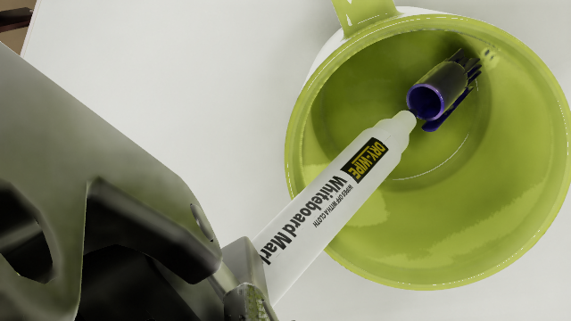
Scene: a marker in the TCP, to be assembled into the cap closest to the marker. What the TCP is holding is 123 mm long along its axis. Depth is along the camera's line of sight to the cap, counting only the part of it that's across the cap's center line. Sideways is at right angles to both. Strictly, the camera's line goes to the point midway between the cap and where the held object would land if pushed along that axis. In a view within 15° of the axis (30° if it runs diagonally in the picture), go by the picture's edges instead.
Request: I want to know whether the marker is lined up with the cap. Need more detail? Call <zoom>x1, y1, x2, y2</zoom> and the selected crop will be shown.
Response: <zoom>390, 40, 510, 160</zoom>
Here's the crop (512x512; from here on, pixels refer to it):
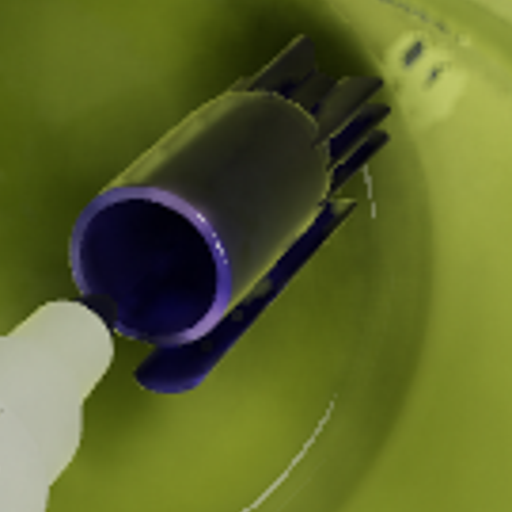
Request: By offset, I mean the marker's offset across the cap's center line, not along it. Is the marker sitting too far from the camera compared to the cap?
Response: No
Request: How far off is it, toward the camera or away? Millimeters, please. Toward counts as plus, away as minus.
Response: +8.0 mm
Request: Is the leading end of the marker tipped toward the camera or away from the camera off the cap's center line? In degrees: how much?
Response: Away, 2°
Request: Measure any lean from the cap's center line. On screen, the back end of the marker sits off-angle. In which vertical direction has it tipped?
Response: Down
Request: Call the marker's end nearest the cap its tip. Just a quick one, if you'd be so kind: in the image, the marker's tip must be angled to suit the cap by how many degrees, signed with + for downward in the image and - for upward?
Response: +2°
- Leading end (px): (107, 301)
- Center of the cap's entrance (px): (147, 268)
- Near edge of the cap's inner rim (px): (193, 224)
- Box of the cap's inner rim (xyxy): [79, 199, 217, 335]
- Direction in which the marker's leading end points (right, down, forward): [0.55, -0.48, 0.68]
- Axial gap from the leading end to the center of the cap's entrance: 18.0 mm
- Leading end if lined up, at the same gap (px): (53, 357)
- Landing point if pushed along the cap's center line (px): (201, 212)
